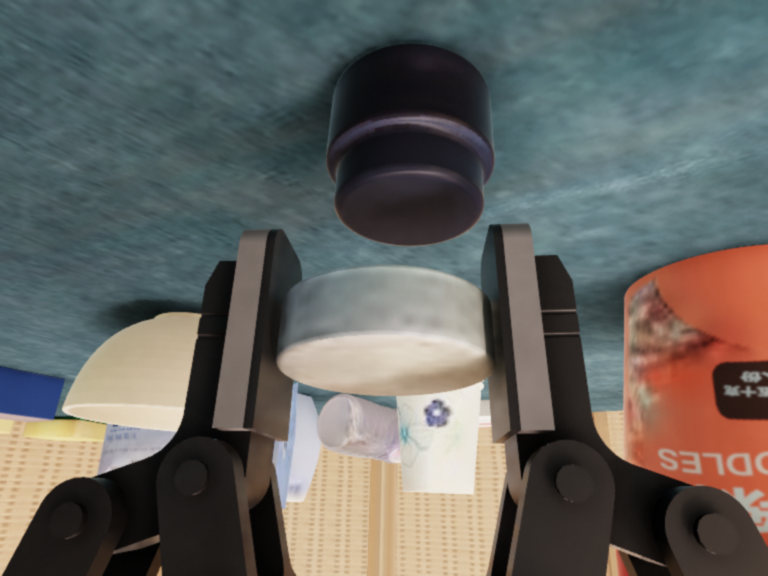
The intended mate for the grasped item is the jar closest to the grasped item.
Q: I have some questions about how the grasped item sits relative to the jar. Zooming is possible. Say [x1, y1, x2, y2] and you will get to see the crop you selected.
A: [230, 30, 610, 410]
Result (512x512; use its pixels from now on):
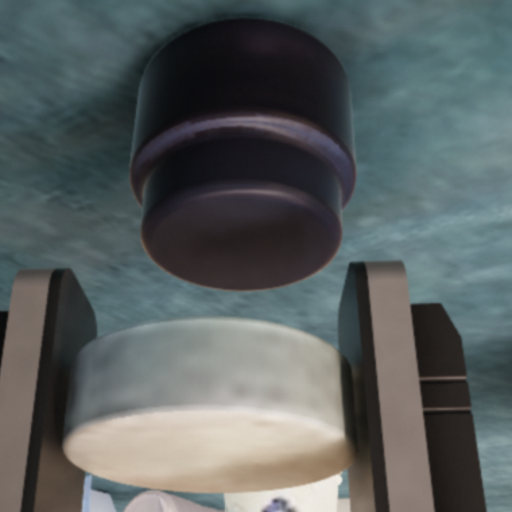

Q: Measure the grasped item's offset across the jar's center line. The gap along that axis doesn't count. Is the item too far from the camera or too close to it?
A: Too close to the camera, by 8.6 mm.

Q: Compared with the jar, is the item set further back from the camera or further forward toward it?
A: Further forward

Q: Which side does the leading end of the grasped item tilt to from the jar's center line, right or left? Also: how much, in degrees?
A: Left, 1 degree

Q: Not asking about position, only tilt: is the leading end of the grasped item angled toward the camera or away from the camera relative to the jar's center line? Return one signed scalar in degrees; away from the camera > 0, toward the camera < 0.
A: +3

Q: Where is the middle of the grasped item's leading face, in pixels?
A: [211, 377]

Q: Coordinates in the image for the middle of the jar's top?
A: [240, 249]

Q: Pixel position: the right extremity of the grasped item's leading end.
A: [349, 379]

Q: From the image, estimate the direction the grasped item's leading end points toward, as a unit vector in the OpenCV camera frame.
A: [0.02, -0.91, 0.42]

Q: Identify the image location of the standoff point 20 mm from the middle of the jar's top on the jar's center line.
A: [237, 358]

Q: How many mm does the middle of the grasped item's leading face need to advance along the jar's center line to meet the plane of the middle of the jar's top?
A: 26.4 mm

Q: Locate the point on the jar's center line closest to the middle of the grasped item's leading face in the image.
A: [235, 396]

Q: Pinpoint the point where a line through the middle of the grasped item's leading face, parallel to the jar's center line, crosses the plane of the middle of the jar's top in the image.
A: [217, 221]

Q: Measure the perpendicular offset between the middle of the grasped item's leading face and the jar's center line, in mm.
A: 9.4 mm
